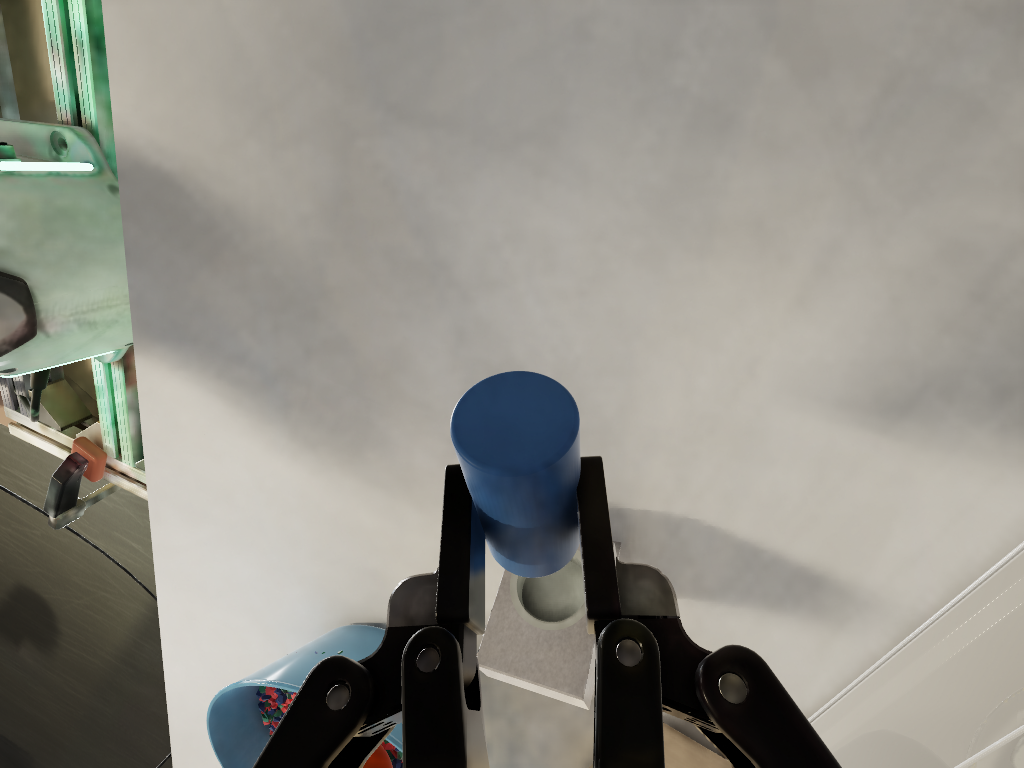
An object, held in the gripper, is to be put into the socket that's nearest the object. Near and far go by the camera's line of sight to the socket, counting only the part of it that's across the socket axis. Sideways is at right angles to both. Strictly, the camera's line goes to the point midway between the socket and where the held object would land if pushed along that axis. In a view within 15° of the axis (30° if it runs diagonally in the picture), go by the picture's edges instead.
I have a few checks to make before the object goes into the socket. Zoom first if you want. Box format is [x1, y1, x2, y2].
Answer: [350, 290, 760, 700]
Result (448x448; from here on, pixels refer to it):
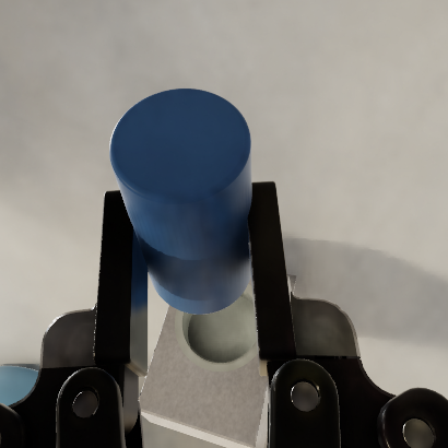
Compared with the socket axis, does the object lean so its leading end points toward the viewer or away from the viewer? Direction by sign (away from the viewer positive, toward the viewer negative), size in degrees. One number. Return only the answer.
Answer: 2
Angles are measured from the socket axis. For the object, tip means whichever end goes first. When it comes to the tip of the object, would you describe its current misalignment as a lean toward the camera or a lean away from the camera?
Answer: Away
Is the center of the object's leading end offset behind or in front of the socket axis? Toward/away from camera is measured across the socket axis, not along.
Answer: In front
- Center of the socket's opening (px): (220, 321)
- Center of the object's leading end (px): (200, 264)
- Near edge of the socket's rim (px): (237, 358)
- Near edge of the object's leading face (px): (222, 311)
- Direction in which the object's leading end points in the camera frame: [0.11, 0.65, 0.75]
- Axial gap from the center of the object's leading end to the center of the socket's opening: 6.4 cm
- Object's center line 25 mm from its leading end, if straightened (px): (181, 220)
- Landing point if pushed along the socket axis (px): (233, 338)
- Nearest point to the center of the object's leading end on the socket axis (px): (184, 243)
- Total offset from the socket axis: 0.8 cm
